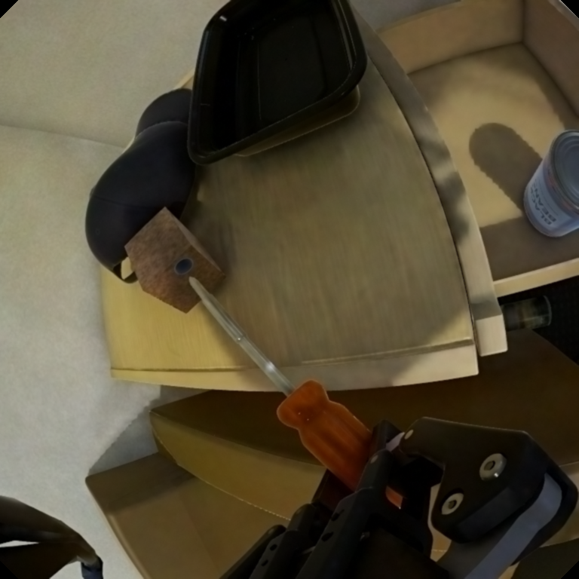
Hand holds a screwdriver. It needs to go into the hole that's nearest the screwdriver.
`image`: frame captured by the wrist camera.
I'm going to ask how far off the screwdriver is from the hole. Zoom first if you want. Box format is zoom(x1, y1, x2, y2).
zoom(120, 220, 220, 320)
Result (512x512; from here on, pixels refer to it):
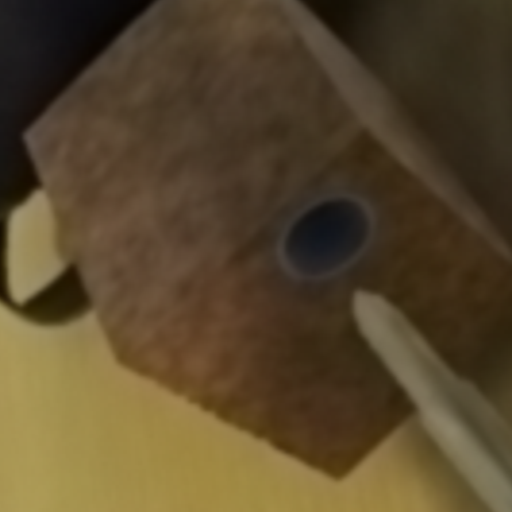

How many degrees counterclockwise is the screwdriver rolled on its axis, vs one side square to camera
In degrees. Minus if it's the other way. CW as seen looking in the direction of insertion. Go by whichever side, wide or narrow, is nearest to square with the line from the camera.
24

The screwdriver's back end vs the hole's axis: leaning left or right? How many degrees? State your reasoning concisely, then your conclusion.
Leading end at (357, 293)
30 mm back along its center line: (484, 448)
If it were straight, that would be at (465, 457)
The difference has a component of 20.9 px right
At about 8.37 px/mm, that's 20.9 / 8.37 = 2.5 mm
Its back end leans asin(2.5 / 30) = 5° that way, so its leading end points left
Answer: right, 5°

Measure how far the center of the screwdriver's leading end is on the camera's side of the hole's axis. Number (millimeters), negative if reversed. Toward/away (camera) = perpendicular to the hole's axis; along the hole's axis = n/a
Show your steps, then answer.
Leading end at (357, 293), hole at (327, 237)
Gap along the axis ≈ 15.9 mm
Pushed straight in, it lands at (310, 217)
Its miss has a component of 25.8 px toward the camera
Scale that way ≈ 4.91 px/mm
Offset = 25.8 / 4.91 = 5.3 mm
Answer: 5.3
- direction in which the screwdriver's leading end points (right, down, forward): [-0.68, -0.63, 0.37]
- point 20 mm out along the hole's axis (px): (387, 333)
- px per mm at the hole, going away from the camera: 4.8
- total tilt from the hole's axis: 5°
